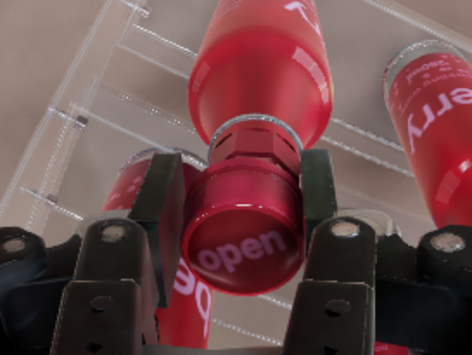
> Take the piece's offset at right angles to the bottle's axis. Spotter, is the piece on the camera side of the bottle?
No
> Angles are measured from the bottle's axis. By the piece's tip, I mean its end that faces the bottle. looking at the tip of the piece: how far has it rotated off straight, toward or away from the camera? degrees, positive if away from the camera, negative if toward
-4°
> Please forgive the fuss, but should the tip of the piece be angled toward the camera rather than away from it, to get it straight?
No
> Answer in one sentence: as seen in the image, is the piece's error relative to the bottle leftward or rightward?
Its error is leftward.
